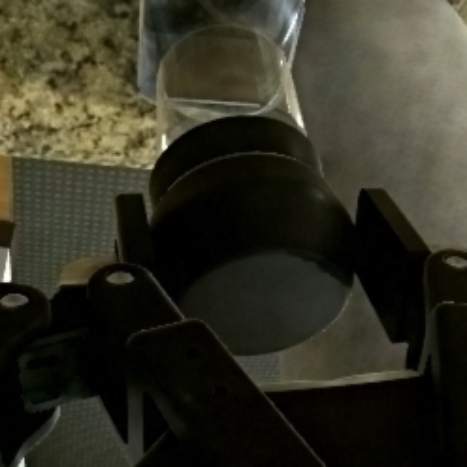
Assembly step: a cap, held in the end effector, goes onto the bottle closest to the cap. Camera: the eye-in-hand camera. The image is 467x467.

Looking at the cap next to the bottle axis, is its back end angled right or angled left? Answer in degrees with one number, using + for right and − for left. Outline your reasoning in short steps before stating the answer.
Leading end at (236, 184)
30 mm back along its center line: (253, 268)
If it were straight, that would be at (245, 270)
The difference has a component of 7.8 px right
At about 4.13 px/mm, that's 7.8 / 4.13 = 1.9 mm
Its back end leans asin(1.9 / 30) = 4° that way, so its leading end points left
Answer: 4
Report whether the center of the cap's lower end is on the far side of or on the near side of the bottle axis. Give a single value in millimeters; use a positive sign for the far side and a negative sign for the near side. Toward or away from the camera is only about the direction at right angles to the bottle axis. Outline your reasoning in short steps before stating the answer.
Leading end at (236, 184), bottle at (233, 162)
Gap along the axis ≈ 11.1 mm
Pushed straight on, it lands at (232, 157)
Its miss has a component of 5.5 px to the near side
Scale that way ≈ 2.58 px/mm
Offset = 5.5 / 2.58 = 2.1 mm
Answer: -2.1
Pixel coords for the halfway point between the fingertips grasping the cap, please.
(248, 220)
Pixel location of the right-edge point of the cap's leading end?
(321, 170)
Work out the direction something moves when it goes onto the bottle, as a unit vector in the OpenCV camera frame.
[0.02, -0.66, 0.75]
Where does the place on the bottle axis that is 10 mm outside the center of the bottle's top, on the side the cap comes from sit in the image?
(236, 187)
